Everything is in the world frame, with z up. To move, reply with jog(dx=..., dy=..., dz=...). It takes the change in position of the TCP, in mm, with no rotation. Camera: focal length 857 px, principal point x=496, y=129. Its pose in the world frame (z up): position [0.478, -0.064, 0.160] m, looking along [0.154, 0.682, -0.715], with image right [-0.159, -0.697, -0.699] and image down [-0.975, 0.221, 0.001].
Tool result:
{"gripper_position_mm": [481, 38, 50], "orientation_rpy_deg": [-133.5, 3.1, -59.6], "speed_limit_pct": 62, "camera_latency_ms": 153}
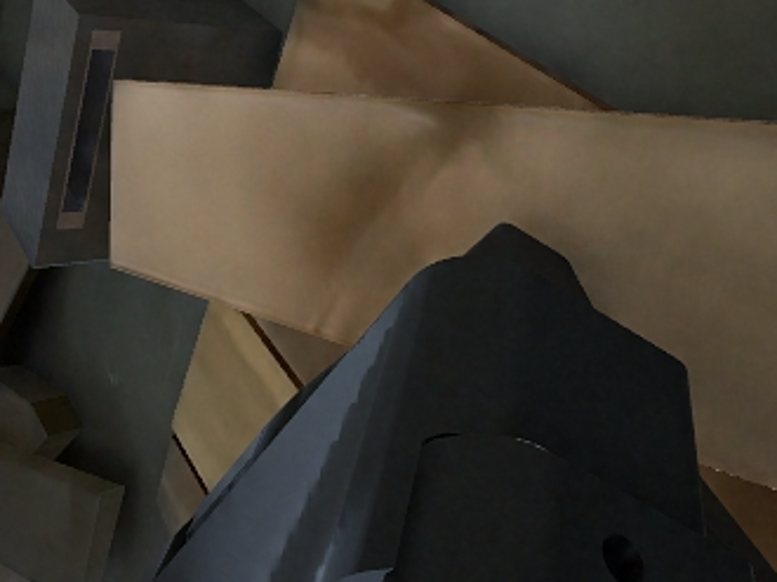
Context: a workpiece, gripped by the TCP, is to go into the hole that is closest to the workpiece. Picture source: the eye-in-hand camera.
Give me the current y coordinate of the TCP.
38 mm
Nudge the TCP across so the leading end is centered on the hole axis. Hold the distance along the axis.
jog(dx=0, dy=0, dz=0)
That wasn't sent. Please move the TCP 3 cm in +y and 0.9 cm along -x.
jog(dx=-9, dy=30, dz=0)
